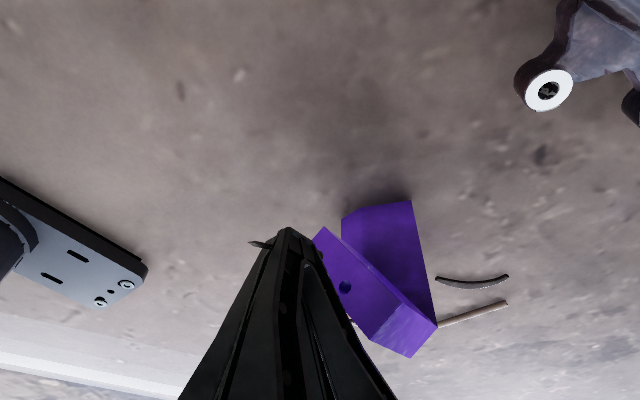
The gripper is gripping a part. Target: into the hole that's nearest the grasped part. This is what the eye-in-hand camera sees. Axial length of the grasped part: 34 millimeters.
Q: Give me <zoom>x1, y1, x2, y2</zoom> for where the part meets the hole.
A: <zoom>240, 140, 430, 330</zoom>
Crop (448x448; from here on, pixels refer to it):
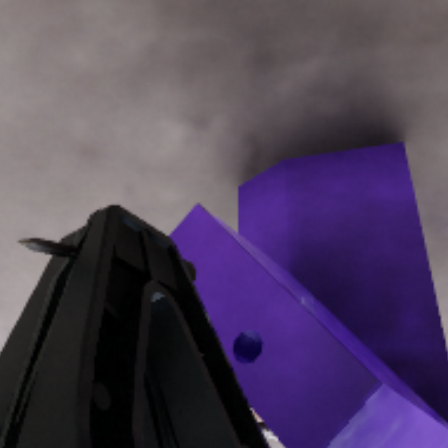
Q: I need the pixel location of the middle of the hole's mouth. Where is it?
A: (247, 346)
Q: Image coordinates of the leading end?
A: (184, 274)
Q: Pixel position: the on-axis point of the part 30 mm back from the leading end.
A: (40, 245)
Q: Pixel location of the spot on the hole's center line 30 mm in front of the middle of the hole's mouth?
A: (144, 283)
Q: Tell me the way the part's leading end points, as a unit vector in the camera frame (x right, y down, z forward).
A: [0.55, 0.23, 0.81]
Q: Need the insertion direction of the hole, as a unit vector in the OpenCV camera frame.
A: [0.55, 0.47, 0.69]
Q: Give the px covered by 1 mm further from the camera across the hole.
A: 4.9
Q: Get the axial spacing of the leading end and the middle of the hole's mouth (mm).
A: 30 mm
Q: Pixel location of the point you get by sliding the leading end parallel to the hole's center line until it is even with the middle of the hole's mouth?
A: (285, 341)
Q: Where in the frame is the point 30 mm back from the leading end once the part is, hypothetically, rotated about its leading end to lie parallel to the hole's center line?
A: (44, 182)
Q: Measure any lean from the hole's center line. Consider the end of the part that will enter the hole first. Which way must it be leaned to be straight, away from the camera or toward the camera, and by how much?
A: Toward the camera, 9.0°
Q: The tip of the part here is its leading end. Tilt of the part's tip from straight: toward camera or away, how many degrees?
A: Away, 9.0°
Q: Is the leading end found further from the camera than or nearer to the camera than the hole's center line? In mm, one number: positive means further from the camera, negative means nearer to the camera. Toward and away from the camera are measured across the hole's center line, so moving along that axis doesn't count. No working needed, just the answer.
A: -6
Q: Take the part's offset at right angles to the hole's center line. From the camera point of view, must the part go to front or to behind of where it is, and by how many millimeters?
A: To behind, 6 mm
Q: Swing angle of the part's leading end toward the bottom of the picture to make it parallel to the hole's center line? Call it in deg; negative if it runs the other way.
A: 12.2
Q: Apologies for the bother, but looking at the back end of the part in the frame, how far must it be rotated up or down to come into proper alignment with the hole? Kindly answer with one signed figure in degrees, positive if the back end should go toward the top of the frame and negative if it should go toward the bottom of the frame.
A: +12.2°
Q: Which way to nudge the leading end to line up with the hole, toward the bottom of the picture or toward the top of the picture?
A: Down
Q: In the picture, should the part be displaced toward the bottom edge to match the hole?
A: Yes
